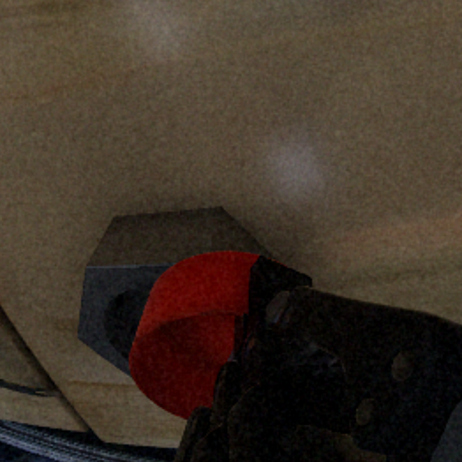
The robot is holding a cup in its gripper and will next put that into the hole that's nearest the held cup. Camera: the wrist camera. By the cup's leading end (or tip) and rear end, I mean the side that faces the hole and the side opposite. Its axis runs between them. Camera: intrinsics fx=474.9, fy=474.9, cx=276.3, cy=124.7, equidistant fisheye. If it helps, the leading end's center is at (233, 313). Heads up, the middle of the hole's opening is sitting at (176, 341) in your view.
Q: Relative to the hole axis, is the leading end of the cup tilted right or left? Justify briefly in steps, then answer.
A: Leading end at (233, 313)
20 mm back along its center line: (230, 349)
If it were straight, that would be at (226, 349)
The difference has a component of 3.7 px right
At about 2.61 px/mm, that's 3.7 / 2.61 = 1.4 mm
Its rear end leans asin(1.4 / 20) = 4° that way, so its leading end points left
Answer: Left
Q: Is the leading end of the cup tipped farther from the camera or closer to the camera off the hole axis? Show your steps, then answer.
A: Leading end at (233, 313)
20 mm back along its center line: (230, 349)
If it were straight, that would be at (226, 349)
The difference has a component of 1.3 px closer to the camera
At about 1.55 px/mm, that's 1.3 / 1.55 = 0.8 mm
Its rear end leans asin(0.8 / 20) = 2° that way, so its leading end points farther from the camera
Answer: Farther
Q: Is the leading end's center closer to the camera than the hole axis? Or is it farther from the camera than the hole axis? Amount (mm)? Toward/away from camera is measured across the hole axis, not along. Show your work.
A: Leading end at (233, 313), hole at (176, 341)
Gap along the axis ≈ 4.2 mm
Pushed straight in, it lands at (234, 305)
Its miss has a component of 47.9 px closer to the camera
Scale that way ≈ 1.41 px/mm
Offset = 47.9 / 1.41 = 34.0 mm
Answer: 34.0 mm closer
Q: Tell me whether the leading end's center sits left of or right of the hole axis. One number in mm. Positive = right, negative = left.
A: 21.3
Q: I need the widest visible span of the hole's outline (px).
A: 155
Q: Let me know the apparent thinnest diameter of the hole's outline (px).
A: 91
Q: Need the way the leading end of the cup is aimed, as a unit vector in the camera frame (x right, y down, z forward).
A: [-0.02, -0.39, 0.92]
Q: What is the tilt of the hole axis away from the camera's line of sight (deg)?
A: 53
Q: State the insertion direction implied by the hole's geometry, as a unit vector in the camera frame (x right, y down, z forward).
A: [0.06, -0.41, 0.91]
